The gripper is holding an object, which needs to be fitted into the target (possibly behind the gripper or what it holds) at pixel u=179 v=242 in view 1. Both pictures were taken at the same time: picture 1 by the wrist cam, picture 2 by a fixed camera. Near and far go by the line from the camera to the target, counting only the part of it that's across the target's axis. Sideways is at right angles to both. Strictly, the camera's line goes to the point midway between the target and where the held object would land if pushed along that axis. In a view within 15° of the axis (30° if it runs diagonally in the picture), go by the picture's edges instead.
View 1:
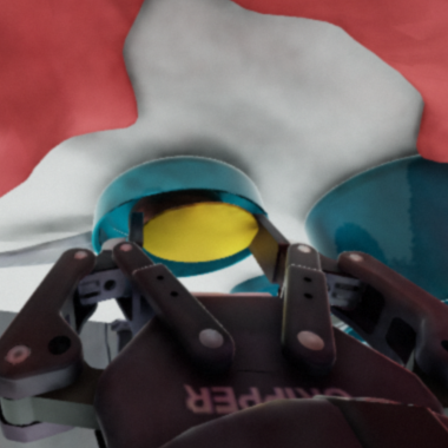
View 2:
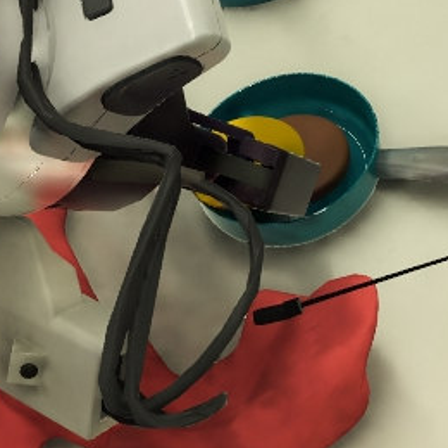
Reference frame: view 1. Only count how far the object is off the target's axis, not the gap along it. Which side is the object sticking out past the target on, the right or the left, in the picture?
right
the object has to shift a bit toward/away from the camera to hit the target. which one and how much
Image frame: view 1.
away, 22.4 mm
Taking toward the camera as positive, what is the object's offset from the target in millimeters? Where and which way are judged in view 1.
22.4 mm
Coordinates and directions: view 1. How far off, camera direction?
22.4 mm too close to the camera.
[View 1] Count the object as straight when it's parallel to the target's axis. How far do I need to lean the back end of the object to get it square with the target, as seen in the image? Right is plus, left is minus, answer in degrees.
2°
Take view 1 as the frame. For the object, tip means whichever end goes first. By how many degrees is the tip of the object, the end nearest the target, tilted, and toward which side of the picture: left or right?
2° to the right
